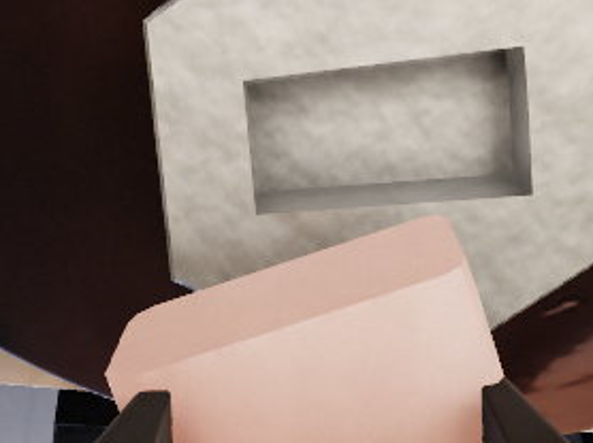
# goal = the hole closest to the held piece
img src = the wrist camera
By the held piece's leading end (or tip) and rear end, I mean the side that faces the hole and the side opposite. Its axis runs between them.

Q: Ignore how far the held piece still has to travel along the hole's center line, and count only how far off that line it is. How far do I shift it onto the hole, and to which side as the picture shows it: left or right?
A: 16.2 mm to the right
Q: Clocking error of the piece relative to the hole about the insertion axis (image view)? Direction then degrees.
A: CCW 13 deg
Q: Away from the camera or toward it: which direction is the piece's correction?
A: Toward the camera.
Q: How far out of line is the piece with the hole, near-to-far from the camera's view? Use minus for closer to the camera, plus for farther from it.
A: +15.7 mm
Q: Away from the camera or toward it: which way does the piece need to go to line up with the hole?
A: toward
